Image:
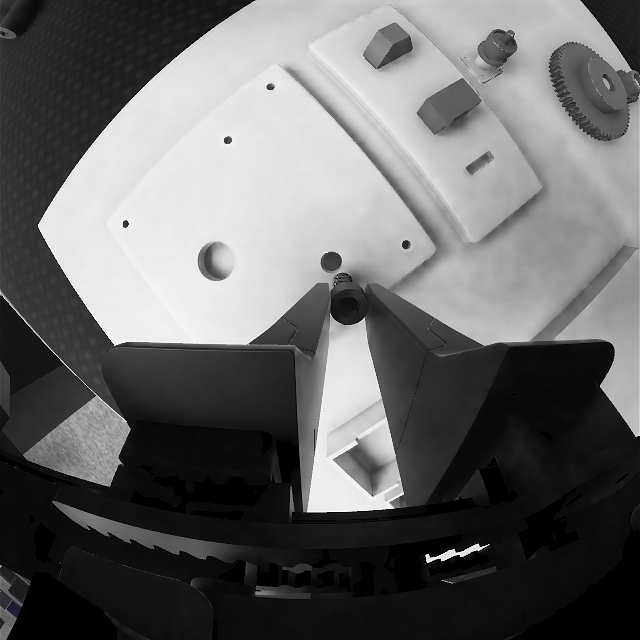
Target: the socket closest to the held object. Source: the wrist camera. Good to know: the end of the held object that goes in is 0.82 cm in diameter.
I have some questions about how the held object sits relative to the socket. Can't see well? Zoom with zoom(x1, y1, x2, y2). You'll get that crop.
zoom(300, 220, 410, 330)
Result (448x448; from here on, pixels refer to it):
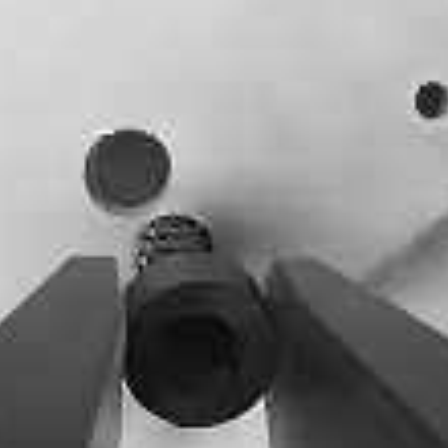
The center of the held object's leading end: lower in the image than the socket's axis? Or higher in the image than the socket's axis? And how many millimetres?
lower, 7.8 mm
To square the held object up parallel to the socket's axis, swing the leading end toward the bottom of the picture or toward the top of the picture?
down
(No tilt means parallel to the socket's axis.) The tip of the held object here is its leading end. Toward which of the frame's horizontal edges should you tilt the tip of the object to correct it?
Toward the bottom edge
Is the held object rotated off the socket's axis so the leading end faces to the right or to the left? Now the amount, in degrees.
left, 3°
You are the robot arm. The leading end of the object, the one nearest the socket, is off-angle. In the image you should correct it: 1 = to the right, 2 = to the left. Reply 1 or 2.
1
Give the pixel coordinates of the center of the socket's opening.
(129, 172)
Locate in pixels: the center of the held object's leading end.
(172, 252)
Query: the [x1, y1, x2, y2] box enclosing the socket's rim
[84, 128, 173, 216]
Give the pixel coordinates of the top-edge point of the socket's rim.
(129, 128)
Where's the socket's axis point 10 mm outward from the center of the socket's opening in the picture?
(130, 180)
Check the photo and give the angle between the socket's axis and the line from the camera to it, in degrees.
4°
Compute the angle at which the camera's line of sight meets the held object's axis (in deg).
18°
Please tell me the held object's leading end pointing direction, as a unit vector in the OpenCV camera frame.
[-0.02, -0.41, 0.91]
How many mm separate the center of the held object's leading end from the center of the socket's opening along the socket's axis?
Can't tell exactly from nearly end-on: about 0 to 6 mm. A look from the side would settle it.
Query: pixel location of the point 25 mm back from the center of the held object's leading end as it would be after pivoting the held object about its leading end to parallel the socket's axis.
(184, 293)
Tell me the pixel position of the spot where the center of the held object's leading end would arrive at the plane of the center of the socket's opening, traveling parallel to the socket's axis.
(171, 250)
